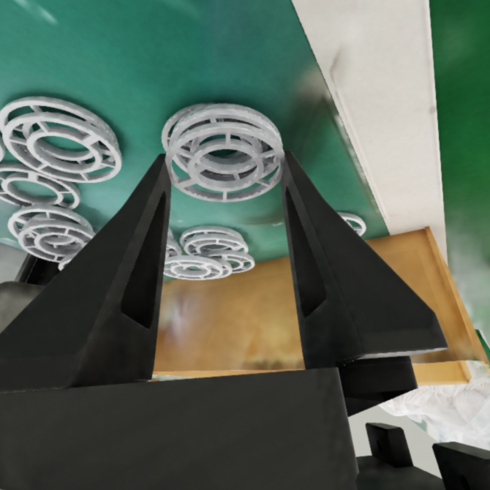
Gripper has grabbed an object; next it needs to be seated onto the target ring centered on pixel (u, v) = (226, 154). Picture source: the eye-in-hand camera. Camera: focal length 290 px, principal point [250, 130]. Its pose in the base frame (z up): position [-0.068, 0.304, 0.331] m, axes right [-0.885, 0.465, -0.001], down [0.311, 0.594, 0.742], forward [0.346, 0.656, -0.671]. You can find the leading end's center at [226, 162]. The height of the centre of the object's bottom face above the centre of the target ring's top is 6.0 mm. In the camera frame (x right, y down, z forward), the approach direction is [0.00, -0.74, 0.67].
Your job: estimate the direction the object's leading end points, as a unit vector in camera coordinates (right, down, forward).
[-0.06, -0.71, 0.70]

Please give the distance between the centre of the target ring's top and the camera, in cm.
13.6 cm

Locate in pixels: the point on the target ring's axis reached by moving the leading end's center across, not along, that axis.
[225, 165]

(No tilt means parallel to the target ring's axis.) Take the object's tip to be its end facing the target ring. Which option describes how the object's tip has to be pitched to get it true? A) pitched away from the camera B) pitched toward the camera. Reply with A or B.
B

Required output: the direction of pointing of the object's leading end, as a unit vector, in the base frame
[0.07, 0.01, -1.00]

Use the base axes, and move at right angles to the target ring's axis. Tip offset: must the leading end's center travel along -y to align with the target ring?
no

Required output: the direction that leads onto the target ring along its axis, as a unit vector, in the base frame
[0.00, 0.00, -1.00]

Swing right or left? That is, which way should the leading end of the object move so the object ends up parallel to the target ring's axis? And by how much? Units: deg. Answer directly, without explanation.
right, 3.1 degrees

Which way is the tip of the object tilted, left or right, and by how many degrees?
Left, 3.1 degrees

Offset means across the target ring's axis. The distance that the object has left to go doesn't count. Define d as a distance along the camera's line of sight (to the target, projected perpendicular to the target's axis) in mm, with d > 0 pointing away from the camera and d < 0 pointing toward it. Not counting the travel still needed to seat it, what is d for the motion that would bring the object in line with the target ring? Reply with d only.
2

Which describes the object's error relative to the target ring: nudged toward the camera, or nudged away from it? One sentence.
It's nudged toward the camera.

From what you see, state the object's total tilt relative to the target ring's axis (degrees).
4.3 degrees
